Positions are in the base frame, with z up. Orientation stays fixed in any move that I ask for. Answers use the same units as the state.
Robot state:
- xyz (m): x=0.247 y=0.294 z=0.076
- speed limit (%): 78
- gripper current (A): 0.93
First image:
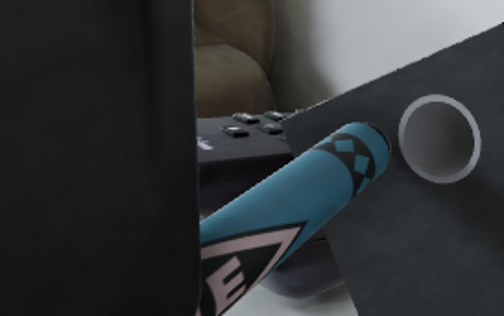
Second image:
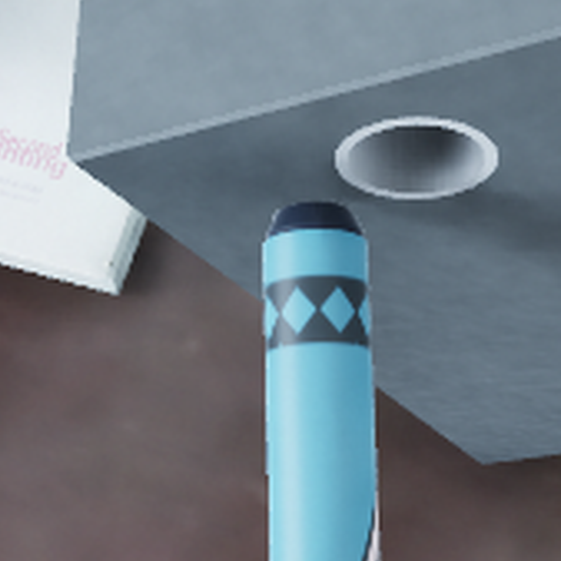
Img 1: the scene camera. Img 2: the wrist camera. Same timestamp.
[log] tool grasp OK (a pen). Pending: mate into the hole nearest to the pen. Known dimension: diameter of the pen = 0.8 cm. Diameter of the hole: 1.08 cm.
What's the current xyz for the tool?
x=0.247 y=0.294 z=0.076

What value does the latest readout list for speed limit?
78%
